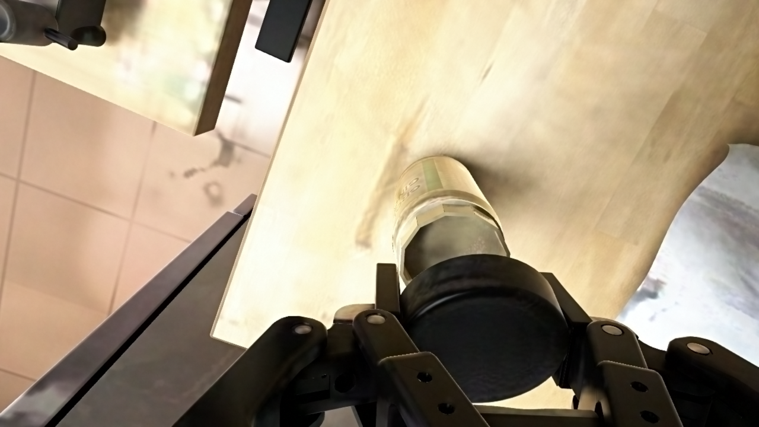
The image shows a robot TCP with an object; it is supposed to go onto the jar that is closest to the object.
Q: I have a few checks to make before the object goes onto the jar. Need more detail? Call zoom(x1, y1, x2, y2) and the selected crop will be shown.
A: zoom(320, 127, 620, 427)
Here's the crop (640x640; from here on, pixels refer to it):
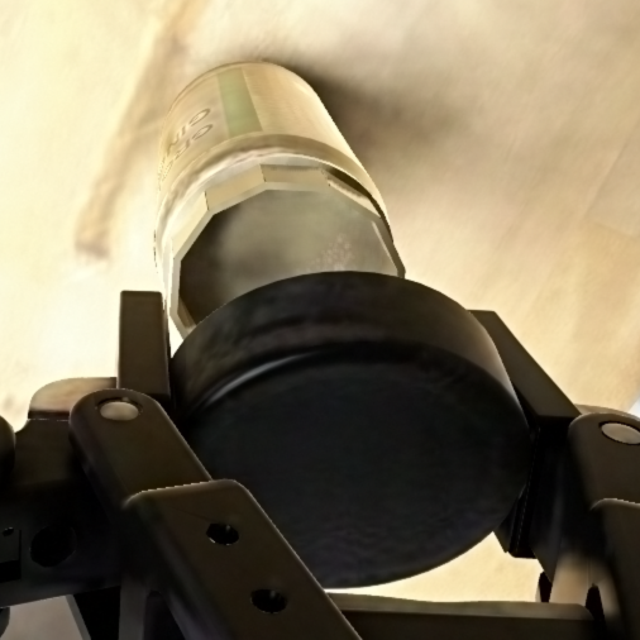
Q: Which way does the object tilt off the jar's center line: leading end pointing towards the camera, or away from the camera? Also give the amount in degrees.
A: Towards, 14°
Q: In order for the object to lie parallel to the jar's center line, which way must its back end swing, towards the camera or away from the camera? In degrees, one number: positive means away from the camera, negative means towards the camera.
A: -14
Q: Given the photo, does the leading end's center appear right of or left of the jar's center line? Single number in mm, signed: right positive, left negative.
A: 1.1
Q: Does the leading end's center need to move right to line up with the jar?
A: No
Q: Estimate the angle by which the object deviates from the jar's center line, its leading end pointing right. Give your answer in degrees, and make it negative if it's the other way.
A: 5
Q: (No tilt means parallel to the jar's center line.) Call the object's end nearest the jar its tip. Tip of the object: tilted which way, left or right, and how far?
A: 5° to the right
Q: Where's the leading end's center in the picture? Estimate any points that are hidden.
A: [328, 399]
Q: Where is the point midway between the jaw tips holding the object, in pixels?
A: [298, 348]
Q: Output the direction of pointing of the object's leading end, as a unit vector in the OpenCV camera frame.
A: [0.02, -0.54, 0.84]
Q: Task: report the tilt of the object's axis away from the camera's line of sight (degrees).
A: 45°
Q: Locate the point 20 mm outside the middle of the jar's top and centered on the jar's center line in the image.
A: [302, 343]
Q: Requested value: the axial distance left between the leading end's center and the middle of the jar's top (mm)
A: 38.0 mm
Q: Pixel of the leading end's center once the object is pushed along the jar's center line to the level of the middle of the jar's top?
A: [291, 292]
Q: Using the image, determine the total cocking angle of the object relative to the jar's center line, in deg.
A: 15°
